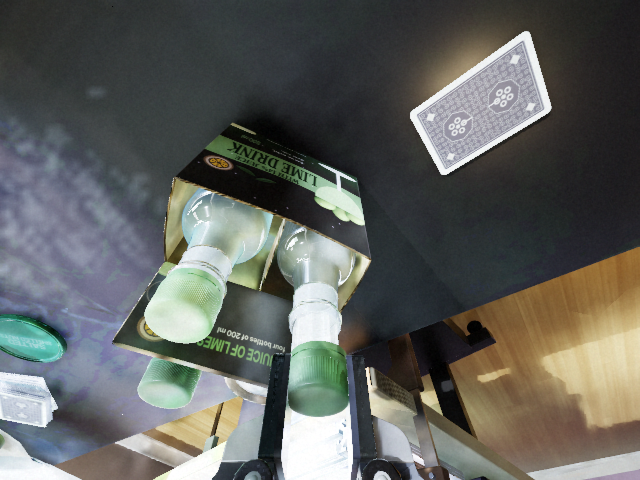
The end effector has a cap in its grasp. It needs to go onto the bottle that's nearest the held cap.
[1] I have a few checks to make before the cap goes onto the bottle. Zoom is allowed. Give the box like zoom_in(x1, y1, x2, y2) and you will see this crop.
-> zoom_in(240, 300, 360, 420)
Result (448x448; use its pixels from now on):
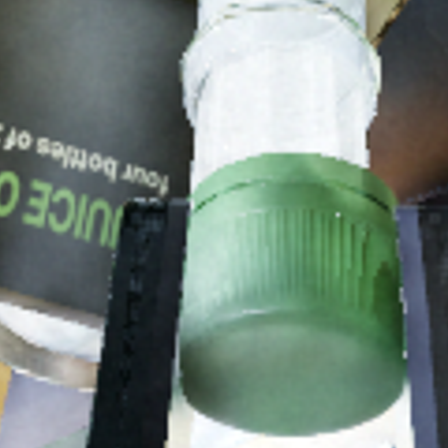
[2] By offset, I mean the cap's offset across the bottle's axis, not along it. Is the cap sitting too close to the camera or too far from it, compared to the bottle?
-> Too far
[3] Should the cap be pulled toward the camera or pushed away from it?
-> pulled
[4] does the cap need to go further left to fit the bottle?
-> yes
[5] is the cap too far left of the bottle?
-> no
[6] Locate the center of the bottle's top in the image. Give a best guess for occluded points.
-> (278, 199)
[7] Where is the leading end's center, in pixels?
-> (292, 218)
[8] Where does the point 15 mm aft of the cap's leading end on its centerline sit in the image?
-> (291, 346)
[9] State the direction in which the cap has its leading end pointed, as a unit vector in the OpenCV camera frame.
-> [0.00, -0.56, 0.83]
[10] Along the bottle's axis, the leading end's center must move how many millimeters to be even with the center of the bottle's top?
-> 1.2 mm
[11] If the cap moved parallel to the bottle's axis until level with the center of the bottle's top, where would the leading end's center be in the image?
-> (292, 209)
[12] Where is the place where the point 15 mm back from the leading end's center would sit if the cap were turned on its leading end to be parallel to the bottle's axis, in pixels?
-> (291, 346)
